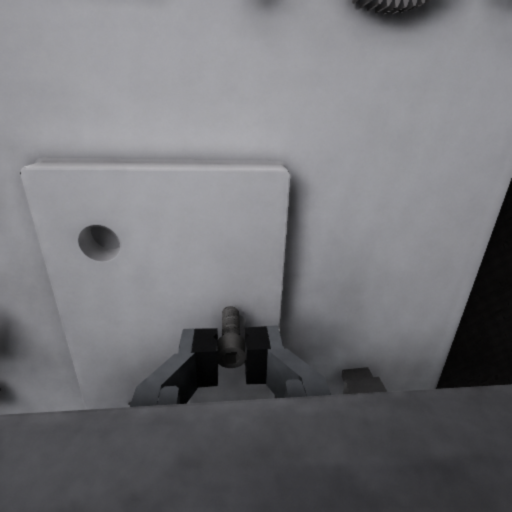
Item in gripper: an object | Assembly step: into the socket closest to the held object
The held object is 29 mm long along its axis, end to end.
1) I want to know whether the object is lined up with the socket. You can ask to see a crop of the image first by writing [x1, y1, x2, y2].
[170, 270, 270, 370]
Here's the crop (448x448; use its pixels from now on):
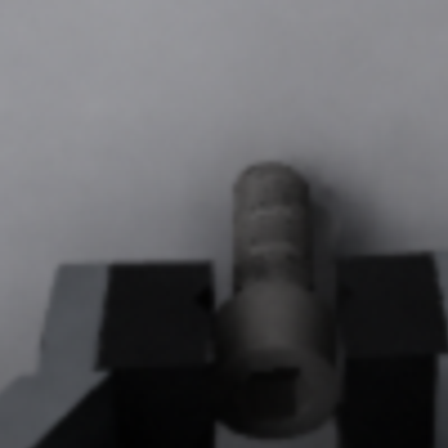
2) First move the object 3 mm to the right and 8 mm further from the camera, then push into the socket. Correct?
No. Swing the object's back end 6° nearer to the camera, pivoting on its leading end. Then make that move, and push it straight in.
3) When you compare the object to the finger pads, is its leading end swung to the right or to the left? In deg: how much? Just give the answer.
0°
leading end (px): [271, 188]
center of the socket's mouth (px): [297, 235]
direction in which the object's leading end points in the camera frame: [-0.08, -0.52, 0.85]
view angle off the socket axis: 37°
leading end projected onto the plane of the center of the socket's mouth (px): [271, 179]
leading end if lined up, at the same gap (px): [298, 245]
